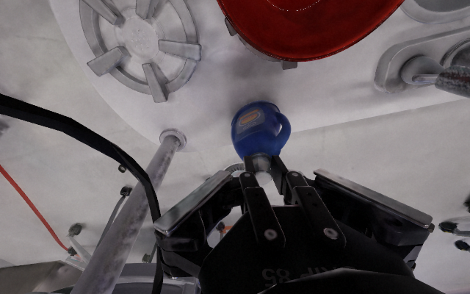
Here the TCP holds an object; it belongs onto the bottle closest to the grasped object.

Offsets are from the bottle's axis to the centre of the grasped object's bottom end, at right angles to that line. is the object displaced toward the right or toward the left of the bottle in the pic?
toward the left
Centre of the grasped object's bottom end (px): [259, 161]
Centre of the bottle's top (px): [260, 157]
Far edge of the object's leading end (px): [260, 170]
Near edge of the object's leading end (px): [257, 152]
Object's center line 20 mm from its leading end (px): [260, 175]
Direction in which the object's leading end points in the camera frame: [0.04, -0.58, 0.82]
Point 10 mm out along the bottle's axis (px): [261, 163]
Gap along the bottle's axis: 4.4 mm
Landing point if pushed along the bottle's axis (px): [258, 159]
